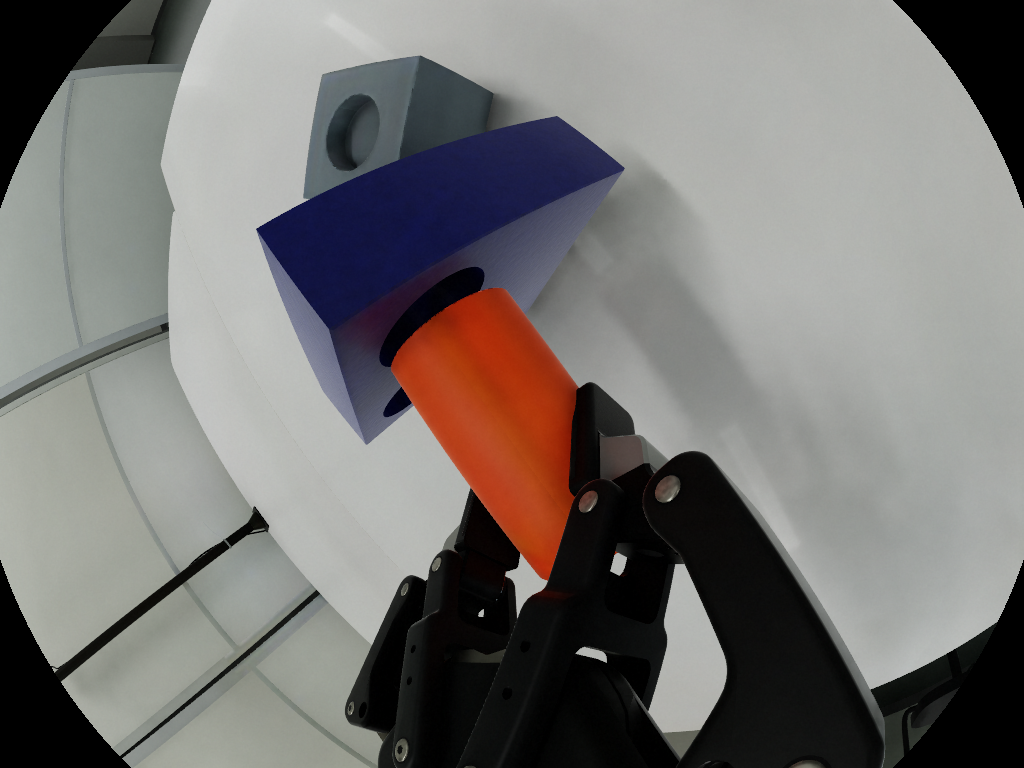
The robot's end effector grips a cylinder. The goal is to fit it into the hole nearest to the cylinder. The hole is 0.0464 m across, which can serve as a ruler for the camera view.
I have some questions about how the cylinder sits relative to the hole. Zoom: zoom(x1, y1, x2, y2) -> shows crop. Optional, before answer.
zoom(190, 170, 640, 620)
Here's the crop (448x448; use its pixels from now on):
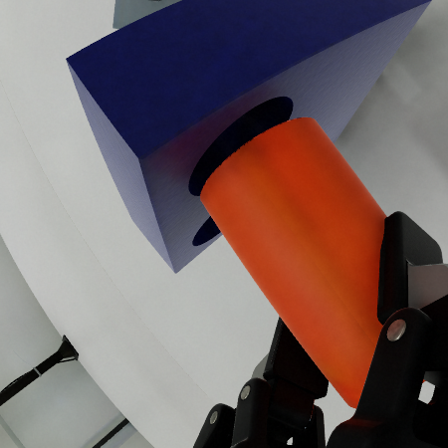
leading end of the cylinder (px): x=259, y=162
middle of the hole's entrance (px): x=242, y=148
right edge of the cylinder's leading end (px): x=316, y=122
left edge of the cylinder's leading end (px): x=204, y=202
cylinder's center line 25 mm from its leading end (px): x=303, y=224
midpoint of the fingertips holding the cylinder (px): x=359, y=265
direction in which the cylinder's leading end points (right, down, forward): [-0.58, -0.81, 0.08]
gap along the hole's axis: 8.5 mm
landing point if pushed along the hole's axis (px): x=242, y=144
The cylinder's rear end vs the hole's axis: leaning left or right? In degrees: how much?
8° left
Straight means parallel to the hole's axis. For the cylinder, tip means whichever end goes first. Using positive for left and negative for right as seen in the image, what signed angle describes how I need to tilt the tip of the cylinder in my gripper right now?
8°
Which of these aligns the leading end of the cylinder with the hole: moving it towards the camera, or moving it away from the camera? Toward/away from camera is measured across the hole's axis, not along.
away
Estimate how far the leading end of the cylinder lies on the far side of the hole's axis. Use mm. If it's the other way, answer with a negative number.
-3.4
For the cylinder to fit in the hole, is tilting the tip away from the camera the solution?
No
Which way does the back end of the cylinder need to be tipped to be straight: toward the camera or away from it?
The back end needs to be tipped away from the camera.
